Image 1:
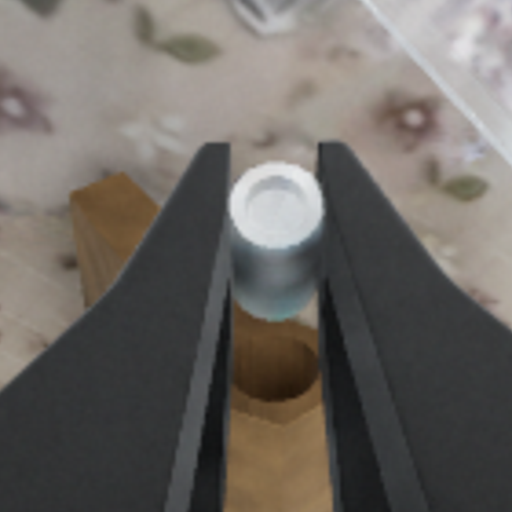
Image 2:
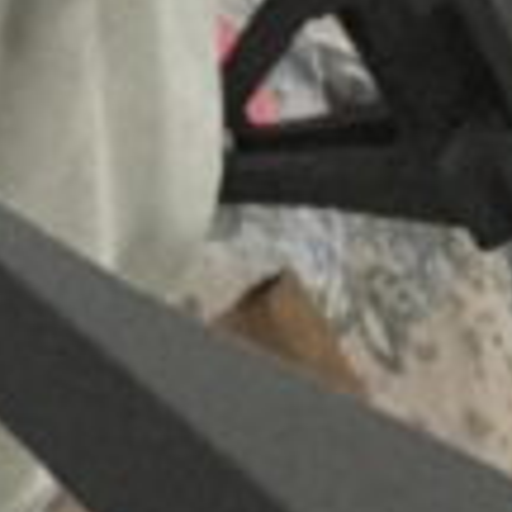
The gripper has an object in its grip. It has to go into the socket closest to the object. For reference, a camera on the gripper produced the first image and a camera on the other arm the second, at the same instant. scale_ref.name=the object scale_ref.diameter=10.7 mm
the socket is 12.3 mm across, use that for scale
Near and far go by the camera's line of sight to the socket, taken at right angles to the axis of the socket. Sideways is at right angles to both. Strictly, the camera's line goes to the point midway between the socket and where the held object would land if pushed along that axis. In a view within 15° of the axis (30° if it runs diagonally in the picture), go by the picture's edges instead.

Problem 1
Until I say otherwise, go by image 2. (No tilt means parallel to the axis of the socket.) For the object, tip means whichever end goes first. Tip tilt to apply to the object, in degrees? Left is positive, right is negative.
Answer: -22°
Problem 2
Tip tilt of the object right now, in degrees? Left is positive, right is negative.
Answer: +22°
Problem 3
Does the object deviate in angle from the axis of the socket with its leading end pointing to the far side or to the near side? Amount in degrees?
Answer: far side, 17 deg
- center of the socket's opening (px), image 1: [273, 367]
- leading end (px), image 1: [273, 282]
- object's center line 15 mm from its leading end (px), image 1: [274, 246]
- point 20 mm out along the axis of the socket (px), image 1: [276, 267]
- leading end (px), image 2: [220, 232]
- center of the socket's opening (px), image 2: [258, 292]
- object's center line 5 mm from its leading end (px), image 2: [218, 212]
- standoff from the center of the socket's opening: 17 mm
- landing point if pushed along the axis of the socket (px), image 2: [257, 293]
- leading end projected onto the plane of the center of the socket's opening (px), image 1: [271, 365]
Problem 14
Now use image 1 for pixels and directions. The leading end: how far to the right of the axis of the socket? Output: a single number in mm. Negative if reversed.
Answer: 0
